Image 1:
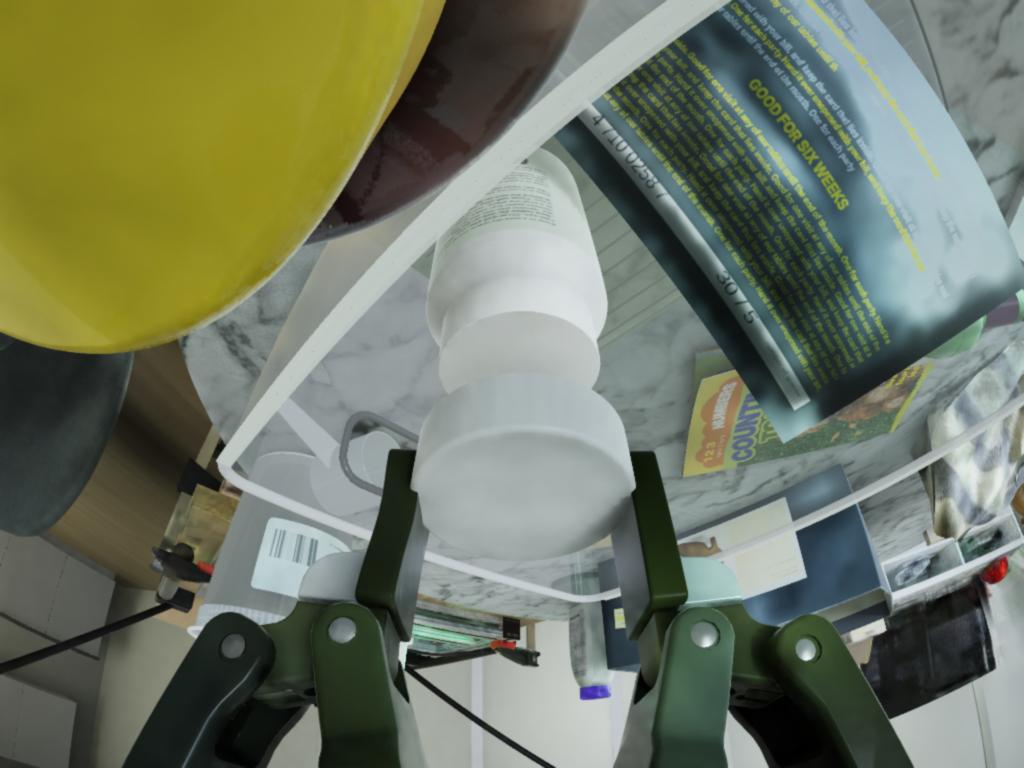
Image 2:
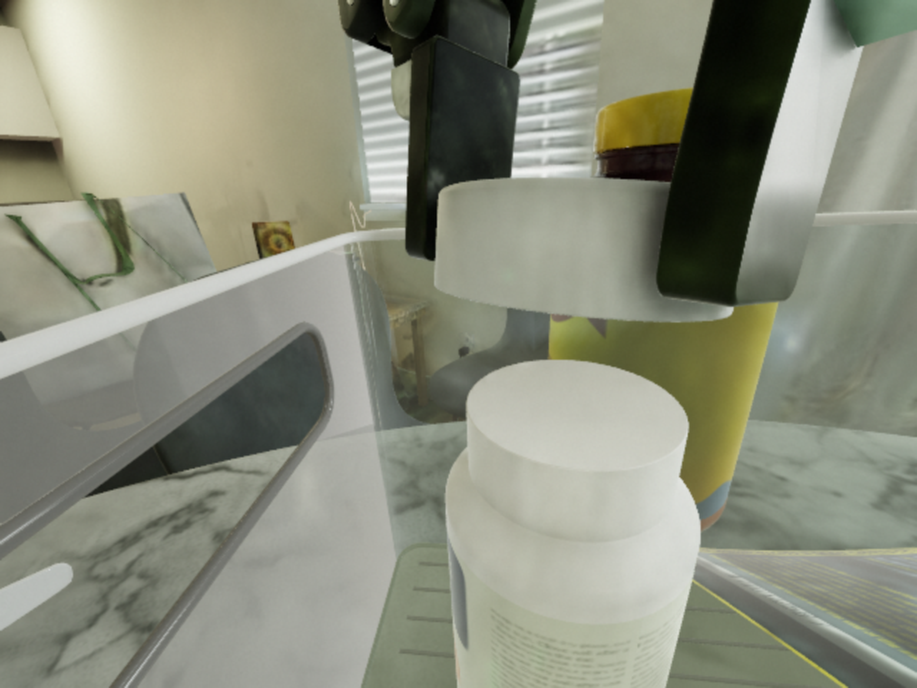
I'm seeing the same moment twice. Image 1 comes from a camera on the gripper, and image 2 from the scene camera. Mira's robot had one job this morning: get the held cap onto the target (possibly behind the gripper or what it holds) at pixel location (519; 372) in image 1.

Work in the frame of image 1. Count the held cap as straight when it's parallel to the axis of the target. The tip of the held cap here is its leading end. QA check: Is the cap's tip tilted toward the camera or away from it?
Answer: The tip is tilted 9° away from the camera.

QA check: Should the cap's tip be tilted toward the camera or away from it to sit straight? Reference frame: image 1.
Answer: The tip should be tilted 9° toward the camera.

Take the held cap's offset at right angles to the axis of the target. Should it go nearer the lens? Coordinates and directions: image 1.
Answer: Yes

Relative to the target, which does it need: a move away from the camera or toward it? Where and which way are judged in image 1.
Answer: toward
